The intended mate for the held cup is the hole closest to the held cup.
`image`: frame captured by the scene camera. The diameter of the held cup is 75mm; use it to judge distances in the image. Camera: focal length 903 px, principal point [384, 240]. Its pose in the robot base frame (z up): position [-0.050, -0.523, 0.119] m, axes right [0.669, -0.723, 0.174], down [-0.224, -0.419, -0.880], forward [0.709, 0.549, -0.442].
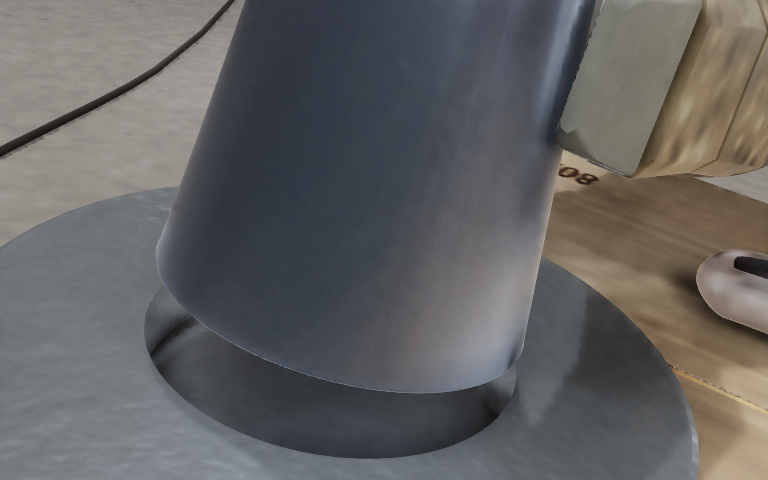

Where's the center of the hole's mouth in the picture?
[334, 333]
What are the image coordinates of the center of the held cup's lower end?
[343, 287]
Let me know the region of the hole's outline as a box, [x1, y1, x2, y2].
[144, 244, 514, 458]
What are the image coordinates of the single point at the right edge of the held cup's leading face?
[521, 334]
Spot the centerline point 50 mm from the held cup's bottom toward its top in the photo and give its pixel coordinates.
[412, 45]
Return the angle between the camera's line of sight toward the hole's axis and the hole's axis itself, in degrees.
57°
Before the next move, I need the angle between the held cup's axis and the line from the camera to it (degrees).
65°
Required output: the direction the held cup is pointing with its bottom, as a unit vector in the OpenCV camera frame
[-0.26, 0.89, 0.36]
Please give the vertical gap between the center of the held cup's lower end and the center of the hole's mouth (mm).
10.9 mm
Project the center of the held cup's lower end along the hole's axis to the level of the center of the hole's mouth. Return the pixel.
[335, 332]
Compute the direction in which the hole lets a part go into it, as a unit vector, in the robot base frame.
[0.00, 0.00, -1.00]
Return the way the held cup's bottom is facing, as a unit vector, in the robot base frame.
[-0.12, 0.02, -0.99]
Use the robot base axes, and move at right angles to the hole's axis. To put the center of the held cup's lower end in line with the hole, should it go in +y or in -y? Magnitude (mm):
0.0 mm
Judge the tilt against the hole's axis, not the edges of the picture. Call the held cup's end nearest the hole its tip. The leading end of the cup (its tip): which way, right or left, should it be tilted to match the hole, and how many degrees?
Right, 5°
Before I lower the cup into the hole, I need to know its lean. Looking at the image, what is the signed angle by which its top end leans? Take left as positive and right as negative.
-5°
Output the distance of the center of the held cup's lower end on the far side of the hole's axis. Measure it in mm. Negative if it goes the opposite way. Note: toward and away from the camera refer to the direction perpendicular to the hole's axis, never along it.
0.3
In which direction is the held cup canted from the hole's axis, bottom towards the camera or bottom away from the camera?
Towards
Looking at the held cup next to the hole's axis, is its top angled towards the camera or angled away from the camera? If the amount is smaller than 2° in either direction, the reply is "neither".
Away
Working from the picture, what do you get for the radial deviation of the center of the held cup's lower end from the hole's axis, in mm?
0.3 mm
